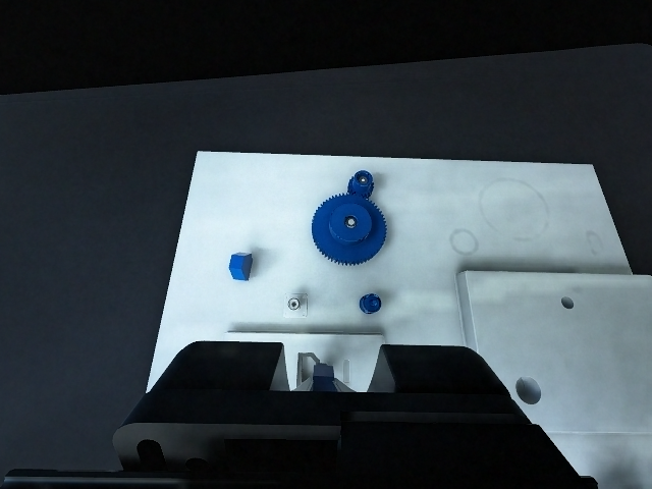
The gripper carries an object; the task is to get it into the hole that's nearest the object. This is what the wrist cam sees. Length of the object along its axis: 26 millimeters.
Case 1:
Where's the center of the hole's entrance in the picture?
[307, 371]
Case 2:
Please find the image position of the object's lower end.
[322, 376]
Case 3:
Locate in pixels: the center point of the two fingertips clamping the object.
[321, 384]
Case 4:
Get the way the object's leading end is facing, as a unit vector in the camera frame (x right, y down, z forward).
[-0.02, 0.12, 0.99]
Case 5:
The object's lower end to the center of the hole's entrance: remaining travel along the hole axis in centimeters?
Unclear when looking along the axis: about 0.00 to 1.50 cm. A look from the side would settle it.
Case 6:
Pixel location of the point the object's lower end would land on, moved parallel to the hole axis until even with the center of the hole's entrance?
[322, 373]
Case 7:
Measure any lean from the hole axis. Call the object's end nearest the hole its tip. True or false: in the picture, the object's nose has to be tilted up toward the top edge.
False
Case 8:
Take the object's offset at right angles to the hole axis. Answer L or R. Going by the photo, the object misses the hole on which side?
R
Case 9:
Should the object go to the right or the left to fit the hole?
It should go to the left.
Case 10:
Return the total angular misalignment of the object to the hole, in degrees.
10°
